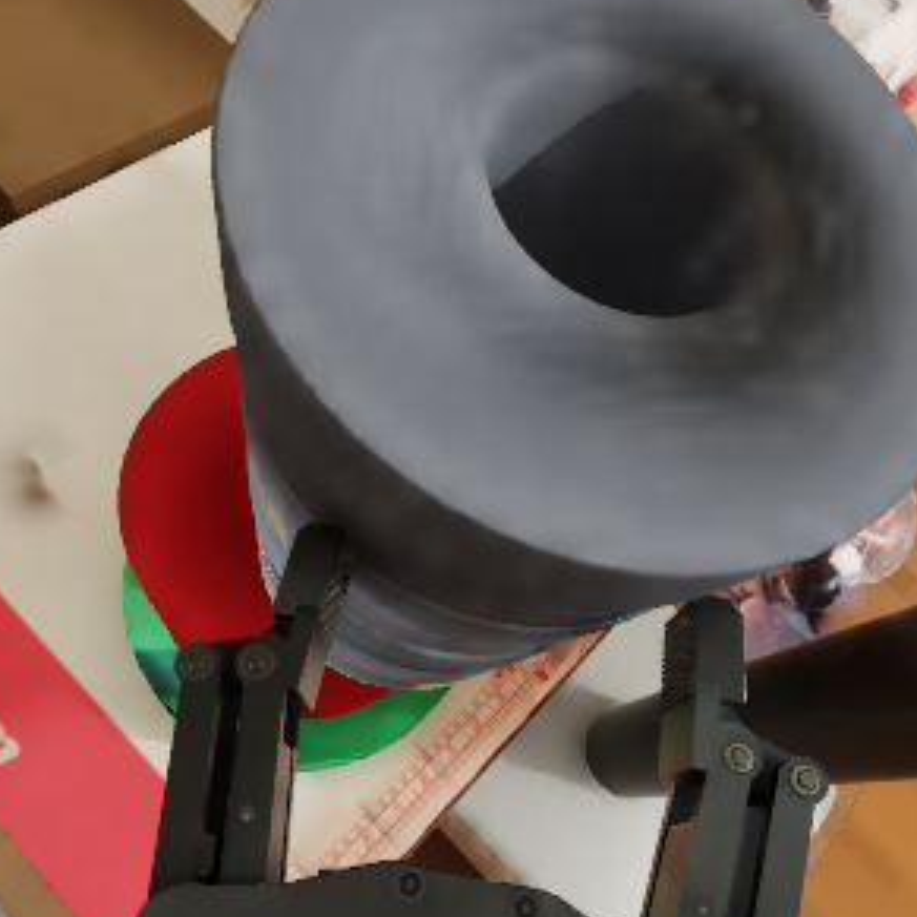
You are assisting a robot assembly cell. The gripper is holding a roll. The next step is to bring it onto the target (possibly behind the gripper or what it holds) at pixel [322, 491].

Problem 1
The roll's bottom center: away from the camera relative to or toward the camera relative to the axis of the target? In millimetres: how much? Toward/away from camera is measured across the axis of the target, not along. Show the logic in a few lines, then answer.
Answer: Bottom at (408, 542), target at (322, 491)
Gap along the axis ≈ 18.5 mm
Pushed straight on, it lands at (401, 556)
Its miss has a component of 38.1 px toward the camera
Scale that way ≈ 2.05 px/mm
Offset = 38.1 / 2.05 = 18.6 mm
Final answer: 18.6 mm toward

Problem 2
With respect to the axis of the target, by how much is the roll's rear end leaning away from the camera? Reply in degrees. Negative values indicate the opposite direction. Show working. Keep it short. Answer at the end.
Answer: Bottom at (408, 542)
50 mm back along its center line: (433, 502)
If it were straight, that would be at (434, 491)
The difference has a component of 10.2 px toward the camera
At about 2.5 px/mm, that's 10.2 / 2.5 = 4.1 mm
Its rear end leans asin(4.1 / 50) = 5° that way, so its bottom points away from the camera
Final answer: -5
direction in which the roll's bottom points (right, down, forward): [-0.20, 0.27, 0.94]
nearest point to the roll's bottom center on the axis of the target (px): (325, 473)
